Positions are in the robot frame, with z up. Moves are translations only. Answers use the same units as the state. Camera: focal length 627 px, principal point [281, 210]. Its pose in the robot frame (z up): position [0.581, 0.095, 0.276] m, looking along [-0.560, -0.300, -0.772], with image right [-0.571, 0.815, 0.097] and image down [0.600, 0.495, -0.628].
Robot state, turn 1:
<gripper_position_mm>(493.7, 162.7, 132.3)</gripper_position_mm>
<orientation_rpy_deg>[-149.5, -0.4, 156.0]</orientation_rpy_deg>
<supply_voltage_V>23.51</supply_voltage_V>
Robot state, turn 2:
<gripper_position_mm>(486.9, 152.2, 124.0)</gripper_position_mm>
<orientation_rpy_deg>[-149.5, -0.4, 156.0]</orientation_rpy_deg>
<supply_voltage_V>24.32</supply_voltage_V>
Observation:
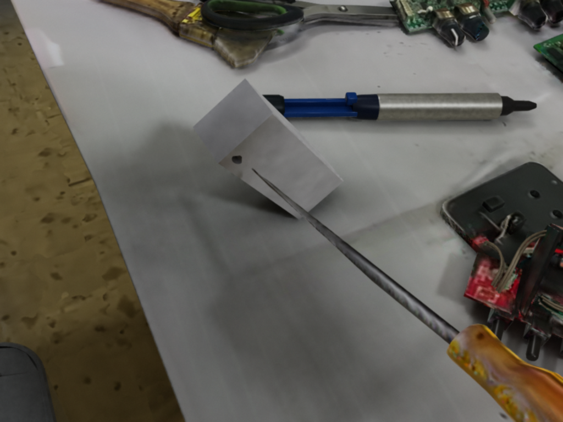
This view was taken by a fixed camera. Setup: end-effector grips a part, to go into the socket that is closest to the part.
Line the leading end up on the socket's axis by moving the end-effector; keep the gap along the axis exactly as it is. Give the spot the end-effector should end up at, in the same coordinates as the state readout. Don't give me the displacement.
(489.9, 150.8, 123.9)
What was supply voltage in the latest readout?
24.32 V
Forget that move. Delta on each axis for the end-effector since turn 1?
(-6.8, -10.5, -8.3)
